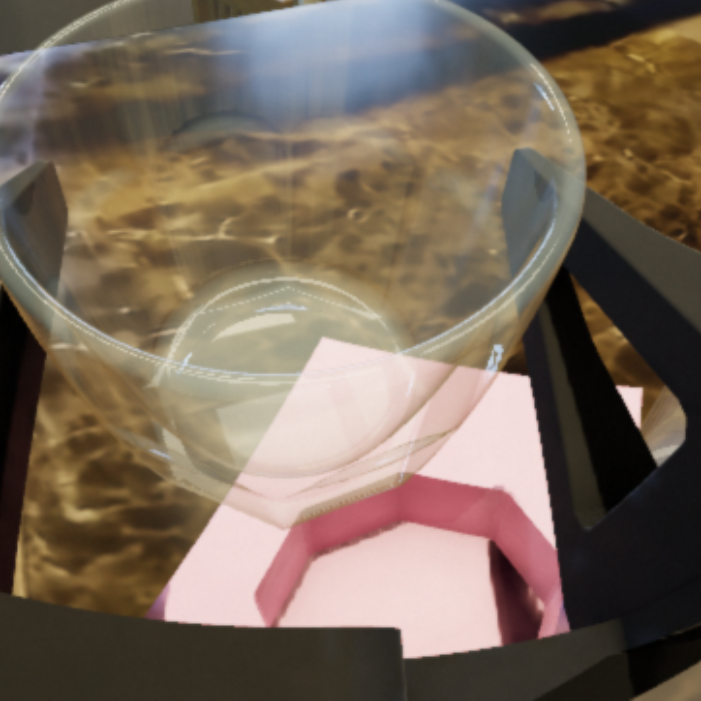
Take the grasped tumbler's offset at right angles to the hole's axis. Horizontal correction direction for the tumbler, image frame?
right

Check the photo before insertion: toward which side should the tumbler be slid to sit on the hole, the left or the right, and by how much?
The right, 25.7 mm

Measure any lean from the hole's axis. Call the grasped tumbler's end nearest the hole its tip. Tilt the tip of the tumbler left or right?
Right

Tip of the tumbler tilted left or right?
Left

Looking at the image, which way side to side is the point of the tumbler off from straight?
Left

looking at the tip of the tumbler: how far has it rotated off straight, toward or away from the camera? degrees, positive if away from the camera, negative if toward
+11°

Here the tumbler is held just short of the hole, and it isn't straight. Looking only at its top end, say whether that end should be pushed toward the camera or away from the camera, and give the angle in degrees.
Away from the camera, 11°

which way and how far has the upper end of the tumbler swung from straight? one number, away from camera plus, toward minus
-11°

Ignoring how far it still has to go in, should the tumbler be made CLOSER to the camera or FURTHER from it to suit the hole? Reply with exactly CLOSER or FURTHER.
CLOSER

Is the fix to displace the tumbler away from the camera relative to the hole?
No
